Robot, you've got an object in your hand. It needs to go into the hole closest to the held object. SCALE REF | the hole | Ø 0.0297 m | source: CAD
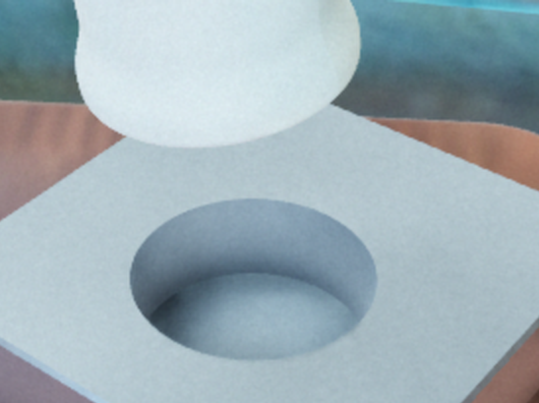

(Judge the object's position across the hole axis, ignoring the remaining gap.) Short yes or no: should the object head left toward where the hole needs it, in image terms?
No
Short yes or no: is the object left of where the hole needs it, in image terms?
Yes
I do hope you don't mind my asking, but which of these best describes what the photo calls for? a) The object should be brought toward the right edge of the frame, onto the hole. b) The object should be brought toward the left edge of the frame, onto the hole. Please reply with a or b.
a
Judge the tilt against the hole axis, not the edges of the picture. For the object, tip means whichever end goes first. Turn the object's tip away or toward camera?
toward
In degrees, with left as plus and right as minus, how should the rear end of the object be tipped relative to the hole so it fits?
-7°
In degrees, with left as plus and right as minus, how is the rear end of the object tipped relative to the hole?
+7°
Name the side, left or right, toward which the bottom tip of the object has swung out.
right
